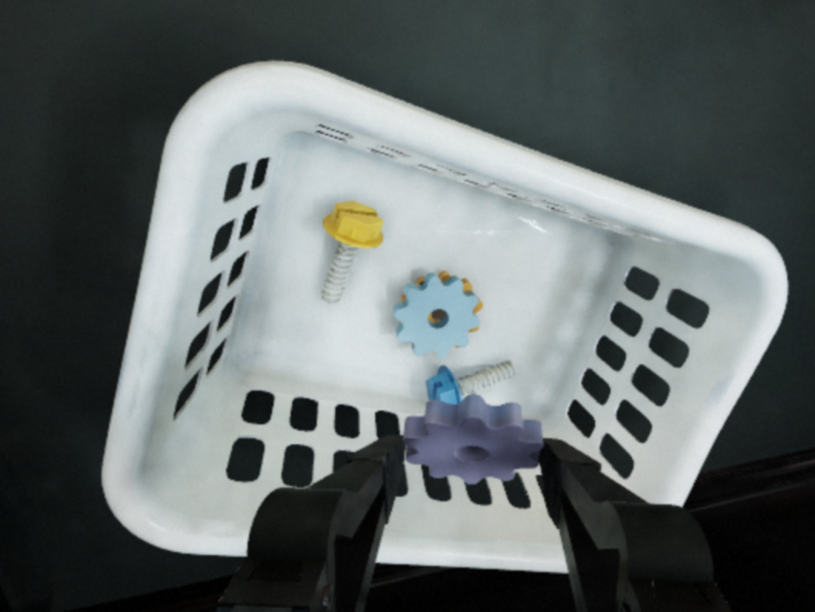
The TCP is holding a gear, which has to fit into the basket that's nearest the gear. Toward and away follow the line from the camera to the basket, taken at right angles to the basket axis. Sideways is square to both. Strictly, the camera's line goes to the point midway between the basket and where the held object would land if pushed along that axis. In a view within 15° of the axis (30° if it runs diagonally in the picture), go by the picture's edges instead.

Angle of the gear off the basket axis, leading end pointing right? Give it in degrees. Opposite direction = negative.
+23

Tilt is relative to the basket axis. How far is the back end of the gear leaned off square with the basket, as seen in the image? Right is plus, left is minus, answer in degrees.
-23°

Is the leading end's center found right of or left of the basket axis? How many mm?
left, 12.2 mm

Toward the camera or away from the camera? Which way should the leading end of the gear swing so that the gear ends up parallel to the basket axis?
away

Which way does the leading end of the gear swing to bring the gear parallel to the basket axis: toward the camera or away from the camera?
away
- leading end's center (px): (472, 431)
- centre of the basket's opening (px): (479, 378)
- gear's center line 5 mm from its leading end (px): (472, 443)
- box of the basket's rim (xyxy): [138, 88, 766, 546]
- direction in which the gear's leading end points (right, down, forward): [0.05, -0.68, 0.73]
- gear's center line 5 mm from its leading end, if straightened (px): (476, 439)
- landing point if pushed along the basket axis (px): (454, 389)
